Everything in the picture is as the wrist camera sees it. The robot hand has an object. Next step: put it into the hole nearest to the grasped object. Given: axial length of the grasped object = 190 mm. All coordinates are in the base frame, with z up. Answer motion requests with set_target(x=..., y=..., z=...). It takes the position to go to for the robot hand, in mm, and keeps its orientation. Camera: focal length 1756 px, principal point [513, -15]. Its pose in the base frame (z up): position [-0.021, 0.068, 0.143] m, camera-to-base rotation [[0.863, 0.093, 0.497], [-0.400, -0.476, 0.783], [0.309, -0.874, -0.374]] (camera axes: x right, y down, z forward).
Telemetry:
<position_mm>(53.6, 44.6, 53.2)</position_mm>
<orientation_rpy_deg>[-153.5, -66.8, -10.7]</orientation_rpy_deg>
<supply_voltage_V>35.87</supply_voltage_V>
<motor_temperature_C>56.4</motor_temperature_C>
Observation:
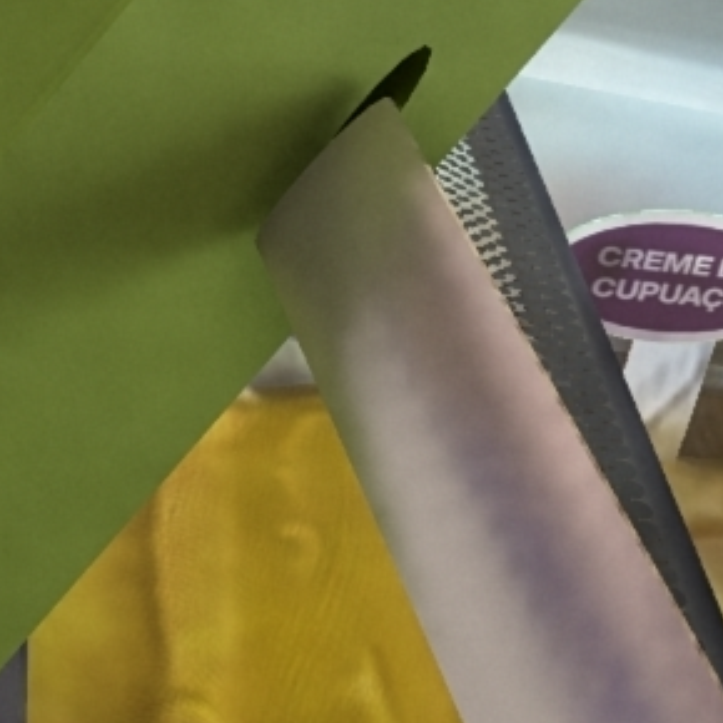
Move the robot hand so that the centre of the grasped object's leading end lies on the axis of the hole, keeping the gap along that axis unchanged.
set_target(x=57.3, y=44.6, z=55.8)
